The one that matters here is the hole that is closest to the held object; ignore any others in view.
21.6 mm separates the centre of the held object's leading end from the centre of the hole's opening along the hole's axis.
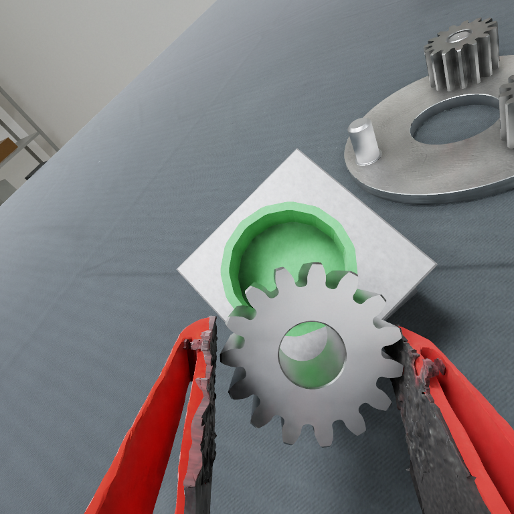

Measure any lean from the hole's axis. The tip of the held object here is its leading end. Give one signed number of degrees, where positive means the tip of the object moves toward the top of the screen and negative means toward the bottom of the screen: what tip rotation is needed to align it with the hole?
-10
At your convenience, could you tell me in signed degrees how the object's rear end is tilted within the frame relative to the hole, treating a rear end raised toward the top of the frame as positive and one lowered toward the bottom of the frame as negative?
-10°
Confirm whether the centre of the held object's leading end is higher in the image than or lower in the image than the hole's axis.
Lower
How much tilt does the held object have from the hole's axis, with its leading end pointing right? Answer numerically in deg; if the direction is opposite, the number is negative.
-9
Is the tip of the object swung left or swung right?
It's swung left.
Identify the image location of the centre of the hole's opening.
(286, 266)
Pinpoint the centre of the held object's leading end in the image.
(301, 335)
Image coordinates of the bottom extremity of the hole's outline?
(287, 327)
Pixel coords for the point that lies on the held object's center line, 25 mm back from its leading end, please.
(311, 354)
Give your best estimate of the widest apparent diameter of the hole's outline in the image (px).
119 px
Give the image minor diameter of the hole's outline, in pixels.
115 px
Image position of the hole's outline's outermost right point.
(348, 264)
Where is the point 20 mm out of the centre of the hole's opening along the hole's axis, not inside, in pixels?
(280, 255)
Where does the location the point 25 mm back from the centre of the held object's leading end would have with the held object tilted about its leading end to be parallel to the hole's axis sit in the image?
(294, 334)
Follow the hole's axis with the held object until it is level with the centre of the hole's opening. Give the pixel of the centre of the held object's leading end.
(305, 335)
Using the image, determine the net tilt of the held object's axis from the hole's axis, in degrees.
14°
